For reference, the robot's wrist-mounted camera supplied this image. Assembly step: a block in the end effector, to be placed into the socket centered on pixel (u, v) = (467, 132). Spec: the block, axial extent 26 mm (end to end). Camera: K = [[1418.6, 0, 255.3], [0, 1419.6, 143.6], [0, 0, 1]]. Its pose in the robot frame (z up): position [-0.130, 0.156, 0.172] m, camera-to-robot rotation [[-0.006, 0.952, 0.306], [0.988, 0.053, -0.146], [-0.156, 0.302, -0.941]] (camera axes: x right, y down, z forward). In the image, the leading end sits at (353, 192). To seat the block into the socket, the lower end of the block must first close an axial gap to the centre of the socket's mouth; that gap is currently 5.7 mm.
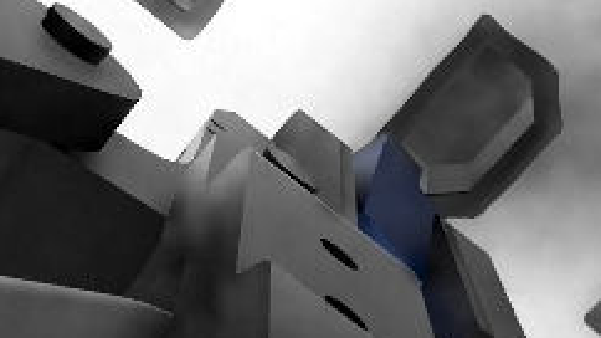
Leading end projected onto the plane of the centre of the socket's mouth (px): (358, 176)

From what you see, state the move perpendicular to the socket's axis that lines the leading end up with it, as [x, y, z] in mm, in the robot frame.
[-6.1, 12.3, 0.0]

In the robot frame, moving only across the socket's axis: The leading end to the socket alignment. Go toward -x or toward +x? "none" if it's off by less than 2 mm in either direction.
-x

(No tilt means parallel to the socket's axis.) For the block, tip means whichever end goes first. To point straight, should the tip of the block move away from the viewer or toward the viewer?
away

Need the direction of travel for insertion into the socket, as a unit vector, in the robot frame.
[0.00, 0.00, -1.00]

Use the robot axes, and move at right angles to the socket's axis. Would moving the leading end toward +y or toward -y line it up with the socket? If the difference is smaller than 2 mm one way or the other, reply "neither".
+y

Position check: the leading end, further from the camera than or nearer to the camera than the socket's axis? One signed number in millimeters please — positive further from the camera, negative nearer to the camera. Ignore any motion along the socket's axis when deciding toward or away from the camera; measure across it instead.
7

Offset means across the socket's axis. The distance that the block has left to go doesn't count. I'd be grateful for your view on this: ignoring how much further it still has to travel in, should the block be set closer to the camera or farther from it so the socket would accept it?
closer
